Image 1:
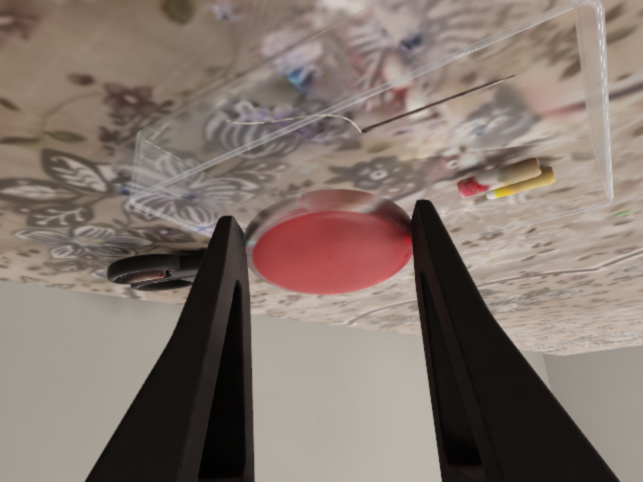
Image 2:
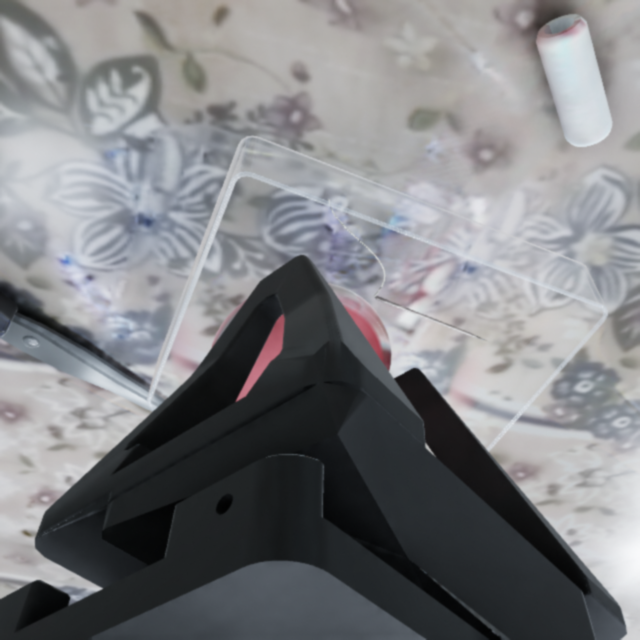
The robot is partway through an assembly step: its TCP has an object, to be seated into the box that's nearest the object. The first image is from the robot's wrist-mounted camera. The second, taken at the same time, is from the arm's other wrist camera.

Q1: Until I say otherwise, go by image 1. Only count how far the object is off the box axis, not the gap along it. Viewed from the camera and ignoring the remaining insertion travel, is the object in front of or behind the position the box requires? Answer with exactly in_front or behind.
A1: behind

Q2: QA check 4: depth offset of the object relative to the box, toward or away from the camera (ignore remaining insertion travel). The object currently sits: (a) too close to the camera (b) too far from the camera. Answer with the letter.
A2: b

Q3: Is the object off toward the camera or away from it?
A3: away

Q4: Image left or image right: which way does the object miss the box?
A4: Image left

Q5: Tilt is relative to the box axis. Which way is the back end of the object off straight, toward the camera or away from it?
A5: Toward the camera, by 12°.

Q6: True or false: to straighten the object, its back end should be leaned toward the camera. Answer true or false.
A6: false
